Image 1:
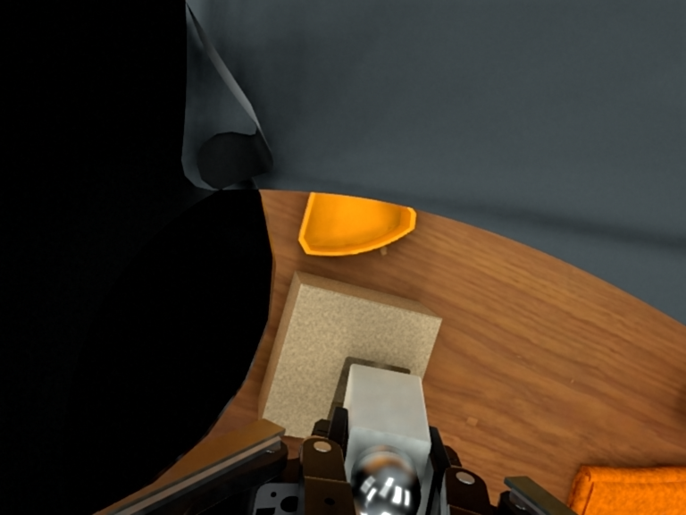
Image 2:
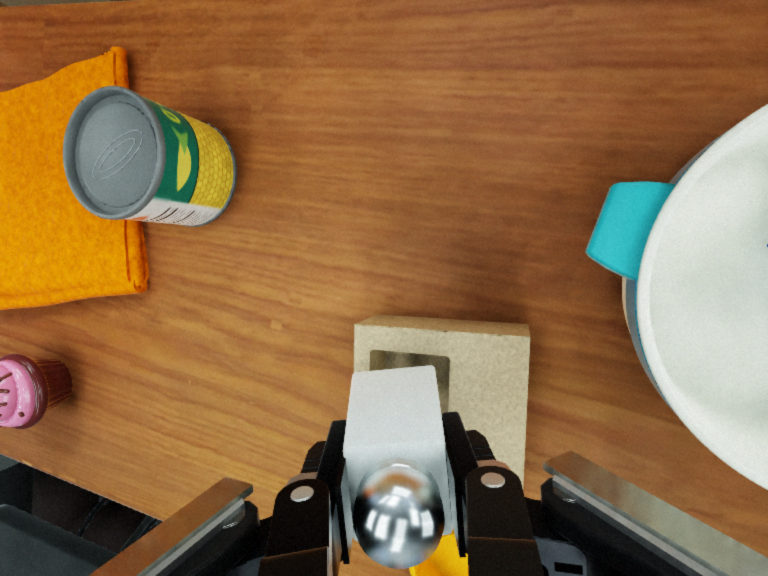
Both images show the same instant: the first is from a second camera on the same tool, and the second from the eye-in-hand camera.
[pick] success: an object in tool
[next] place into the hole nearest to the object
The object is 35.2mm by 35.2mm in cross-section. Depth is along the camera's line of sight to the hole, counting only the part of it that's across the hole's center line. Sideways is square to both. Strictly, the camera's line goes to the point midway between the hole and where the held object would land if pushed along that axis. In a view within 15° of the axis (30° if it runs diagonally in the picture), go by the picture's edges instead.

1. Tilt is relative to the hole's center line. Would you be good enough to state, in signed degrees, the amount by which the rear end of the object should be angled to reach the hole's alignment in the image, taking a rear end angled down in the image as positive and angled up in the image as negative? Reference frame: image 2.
-2°

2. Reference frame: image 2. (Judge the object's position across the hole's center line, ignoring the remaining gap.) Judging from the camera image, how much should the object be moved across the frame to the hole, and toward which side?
1 mm toward the right

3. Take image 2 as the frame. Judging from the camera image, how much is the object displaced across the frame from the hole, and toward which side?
1 mm toward the left

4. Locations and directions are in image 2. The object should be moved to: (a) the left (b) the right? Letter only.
b

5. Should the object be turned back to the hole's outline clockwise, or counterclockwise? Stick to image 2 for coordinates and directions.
clockwise

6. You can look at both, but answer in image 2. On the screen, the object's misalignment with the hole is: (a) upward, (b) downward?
(b) downward

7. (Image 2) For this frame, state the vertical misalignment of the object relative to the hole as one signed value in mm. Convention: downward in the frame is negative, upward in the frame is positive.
-3 mm

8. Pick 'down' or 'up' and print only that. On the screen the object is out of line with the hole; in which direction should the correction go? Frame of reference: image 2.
up

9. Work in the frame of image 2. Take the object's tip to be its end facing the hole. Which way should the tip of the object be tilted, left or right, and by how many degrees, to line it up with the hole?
Right, 16 degrees

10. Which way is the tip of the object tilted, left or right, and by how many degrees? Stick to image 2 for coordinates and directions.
Left, 16 degrees

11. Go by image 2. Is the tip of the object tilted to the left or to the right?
The tip is tilted to the left.
